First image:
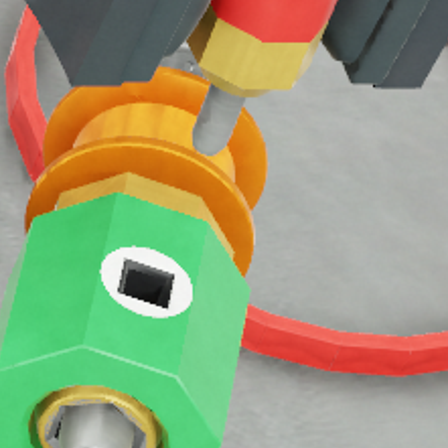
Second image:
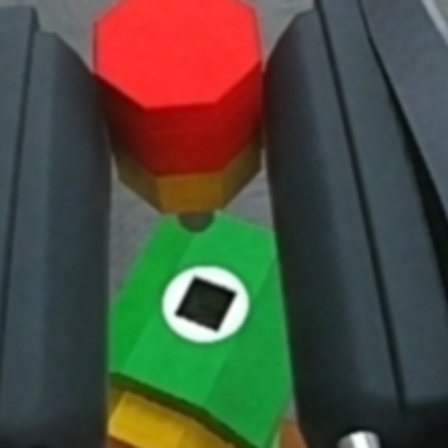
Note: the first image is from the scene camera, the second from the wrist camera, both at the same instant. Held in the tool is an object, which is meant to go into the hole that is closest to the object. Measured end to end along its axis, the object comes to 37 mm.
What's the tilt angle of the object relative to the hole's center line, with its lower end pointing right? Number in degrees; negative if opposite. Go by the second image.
1

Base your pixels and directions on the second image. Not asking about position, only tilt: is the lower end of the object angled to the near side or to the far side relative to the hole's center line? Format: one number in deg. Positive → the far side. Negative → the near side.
4

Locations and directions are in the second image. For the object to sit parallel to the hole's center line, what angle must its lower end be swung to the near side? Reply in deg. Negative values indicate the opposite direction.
4

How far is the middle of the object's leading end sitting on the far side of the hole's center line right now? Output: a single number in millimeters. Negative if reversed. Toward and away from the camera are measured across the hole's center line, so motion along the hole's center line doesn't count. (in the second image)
-0.8

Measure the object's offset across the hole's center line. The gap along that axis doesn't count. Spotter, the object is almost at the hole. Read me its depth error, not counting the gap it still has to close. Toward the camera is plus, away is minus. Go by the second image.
+0.8 mm
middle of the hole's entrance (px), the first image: [146, 282]
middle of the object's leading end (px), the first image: [205, 148]
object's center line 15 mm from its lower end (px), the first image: [240, 61]
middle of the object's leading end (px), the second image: [196, 221]
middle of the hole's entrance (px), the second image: [205, 303]
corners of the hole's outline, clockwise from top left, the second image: [195, 278], [234, 293], [216, 329], [176, 313]
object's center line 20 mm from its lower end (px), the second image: [187, 136]
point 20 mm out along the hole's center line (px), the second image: [200, 236]
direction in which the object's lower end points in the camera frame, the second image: [0.08, 0.63, 0.77]
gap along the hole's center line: 24.9 mm
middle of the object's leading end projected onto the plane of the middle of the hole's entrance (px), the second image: [204, 307]
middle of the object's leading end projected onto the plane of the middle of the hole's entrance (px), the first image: [146, 277]

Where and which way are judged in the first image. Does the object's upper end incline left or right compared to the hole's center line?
left

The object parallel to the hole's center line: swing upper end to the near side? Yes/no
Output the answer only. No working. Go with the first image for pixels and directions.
yes

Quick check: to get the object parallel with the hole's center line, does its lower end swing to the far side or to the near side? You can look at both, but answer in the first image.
far side
